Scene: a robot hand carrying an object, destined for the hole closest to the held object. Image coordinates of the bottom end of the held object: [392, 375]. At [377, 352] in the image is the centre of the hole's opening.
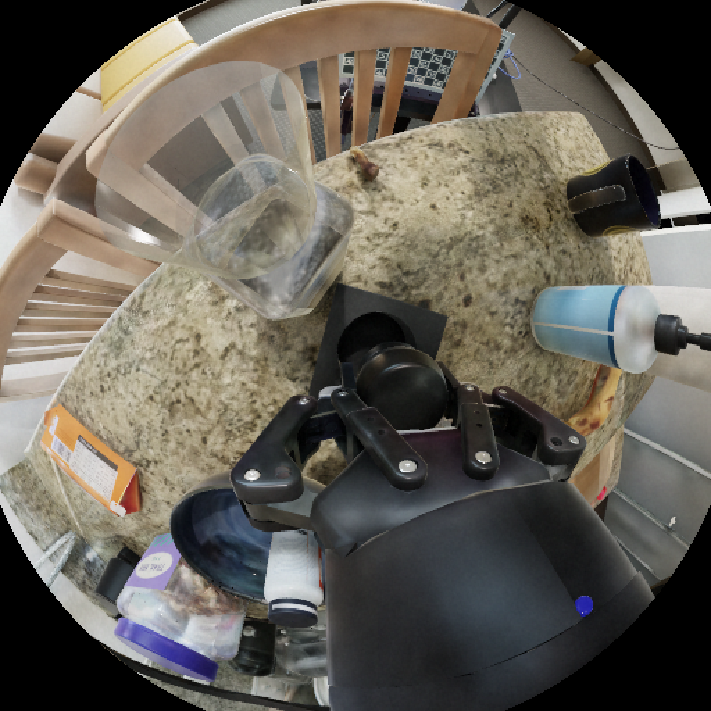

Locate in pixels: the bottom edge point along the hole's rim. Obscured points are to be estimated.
[377, 391]

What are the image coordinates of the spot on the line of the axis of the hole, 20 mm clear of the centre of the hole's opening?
[383, 358]

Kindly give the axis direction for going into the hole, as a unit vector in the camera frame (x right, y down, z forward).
[-0.08, -0.17, 0.98]

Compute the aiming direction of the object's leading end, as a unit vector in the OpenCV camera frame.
[-0.05, -0.28, 0.96]

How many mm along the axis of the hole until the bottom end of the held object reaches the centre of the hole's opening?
Can't tell exactly from nearly end-on: probably 0 to 10 mm. A look from the side would help.

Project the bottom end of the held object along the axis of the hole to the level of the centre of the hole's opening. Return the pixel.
[391, 374]

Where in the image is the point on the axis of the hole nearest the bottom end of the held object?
[378, 353]

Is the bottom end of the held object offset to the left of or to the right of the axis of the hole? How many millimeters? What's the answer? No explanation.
right, 9.4 mm

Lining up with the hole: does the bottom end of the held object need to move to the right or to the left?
left

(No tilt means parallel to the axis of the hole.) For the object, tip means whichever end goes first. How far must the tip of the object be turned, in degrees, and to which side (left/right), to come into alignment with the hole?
2 degrees, left

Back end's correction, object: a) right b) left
a

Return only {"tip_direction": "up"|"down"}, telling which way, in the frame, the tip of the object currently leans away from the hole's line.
{"tip_direction": "up"}

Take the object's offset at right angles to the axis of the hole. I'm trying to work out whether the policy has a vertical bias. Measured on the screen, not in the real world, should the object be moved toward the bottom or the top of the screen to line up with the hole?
Top

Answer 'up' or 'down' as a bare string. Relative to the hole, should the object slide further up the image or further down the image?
up
